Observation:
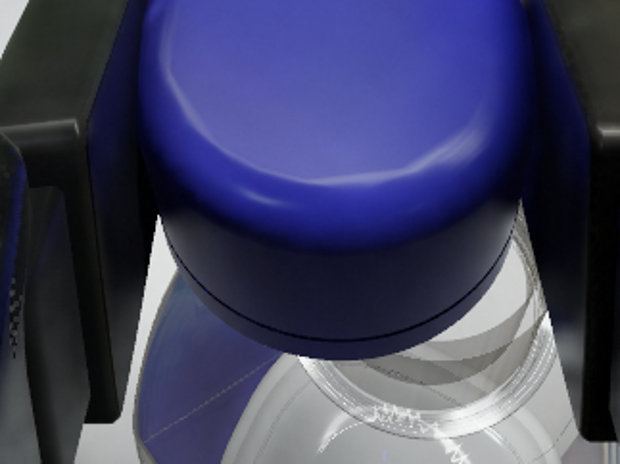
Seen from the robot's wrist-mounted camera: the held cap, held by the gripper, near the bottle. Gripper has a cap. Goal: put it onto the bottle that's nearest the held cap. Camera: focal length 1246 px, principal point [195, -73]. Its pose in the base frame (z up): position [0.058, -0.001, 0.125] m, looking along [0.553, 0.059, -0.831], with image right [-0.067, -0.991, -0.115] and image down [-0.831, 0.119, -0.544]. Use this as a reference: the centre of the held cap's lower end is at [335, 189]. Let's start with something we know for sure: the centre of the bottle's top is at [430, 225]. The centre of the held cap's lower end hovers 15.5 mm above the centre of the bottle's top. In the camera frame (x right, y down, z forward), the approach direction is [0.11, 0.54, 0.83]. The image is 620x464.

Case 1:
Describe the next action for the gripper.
Tilt the cap's rear end 8° toward the camera, pivoting on its bottom. Shift the cap 8.6 mm right and 3.0 mm away from the camera. Then push it straight on.
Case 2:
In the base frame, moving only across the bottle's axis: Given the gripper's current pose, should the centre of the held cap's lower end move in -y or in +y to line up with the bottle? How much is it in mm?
-y, 9.0 mm
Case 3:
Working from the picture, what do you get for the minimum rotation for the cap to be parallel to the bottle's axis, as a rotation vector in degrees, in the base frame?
[-1, -7, 0]
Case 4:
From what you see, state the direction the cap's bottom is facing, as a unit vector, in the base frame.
[-0.13, 0.02, -0.99]
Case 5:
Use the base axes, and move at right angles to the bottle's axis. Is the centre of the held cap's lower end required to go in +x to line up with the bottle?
yes
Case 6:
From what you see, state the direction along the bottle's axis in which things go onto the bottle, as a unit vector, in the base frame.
[0.00, 0.00, -1.00]
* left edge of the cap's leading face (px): [162, 178]
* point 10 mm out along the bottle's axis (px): [435, 186]
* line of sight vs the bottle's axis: 20°
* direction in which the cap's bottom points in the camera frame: [0.10, 0.65, 0.75]
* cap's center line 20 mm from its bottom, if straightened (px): [329, 86]
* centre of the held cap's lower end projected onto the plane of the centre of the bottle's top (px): [338, 249]
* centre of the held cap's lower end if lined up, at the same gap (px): [438, 162]
